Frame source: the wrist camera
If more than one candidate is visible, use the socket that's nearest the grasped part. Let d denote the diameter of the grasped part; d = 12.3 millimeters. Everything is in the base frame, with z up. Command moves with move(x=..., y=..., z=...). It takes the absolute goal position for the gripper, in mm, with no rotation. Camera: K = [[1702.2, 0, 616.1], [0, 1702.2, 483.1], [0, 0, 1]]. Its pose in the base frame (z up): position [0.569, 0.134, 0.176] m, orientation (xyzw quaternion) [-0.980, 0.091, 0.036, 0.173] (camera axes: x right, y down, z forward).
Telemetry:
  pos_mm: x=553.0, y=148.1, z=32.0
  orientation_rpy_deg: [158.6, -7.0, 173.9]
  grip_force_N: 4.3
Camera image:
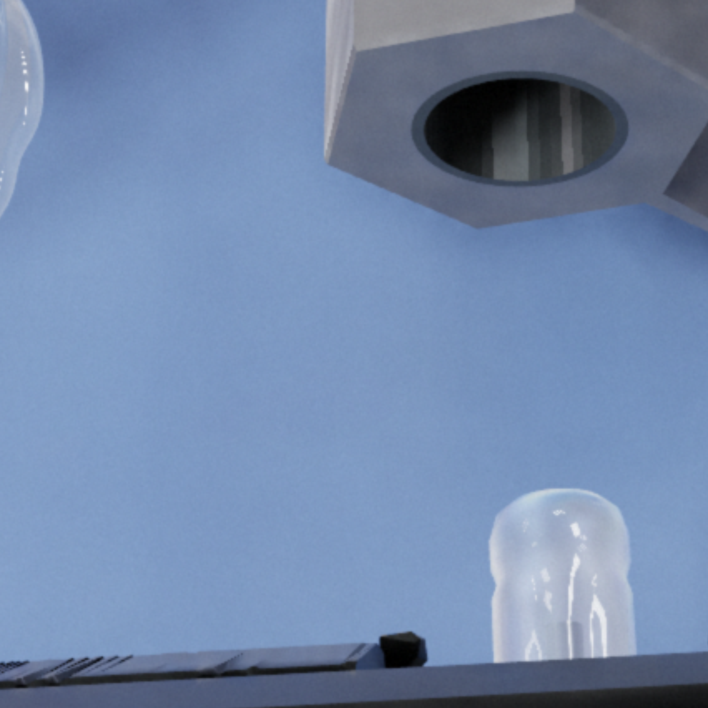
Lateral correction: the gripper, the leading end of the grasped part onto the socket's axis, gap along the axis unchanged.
move(x=552.2, y=148.2, z=43.2)
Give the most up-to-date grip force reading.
4.3 N
